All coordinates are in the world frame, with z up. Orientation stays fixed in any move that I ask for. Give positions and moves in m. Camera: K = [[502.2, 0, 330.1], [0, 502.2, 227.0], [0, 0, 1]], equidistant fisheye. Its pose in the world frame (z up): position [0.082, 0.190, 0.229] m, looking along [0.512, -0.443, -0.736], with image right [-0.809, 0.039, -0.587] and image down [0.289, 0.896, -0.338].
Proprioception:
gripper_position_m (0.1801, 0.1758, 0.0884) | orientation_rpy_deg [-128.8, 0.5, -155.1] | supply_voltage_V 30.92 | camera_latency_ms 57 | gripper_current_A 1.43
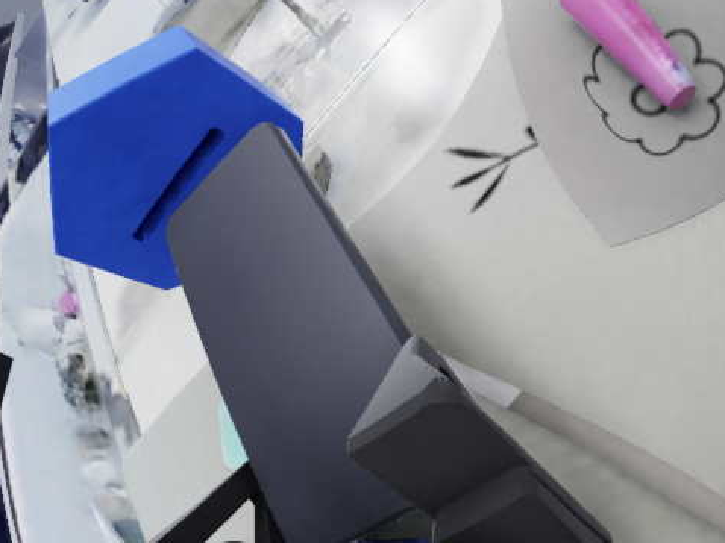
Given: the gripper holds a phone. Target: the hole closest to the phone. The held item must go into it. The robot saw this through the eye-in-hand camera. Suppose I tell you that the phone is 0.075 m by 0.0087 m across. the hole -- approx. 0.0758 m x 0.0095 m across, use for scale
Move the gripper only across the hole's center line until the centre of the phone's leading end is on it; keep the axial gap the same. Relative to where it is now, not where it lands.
(0.0222, 0.0137, -0.0051)
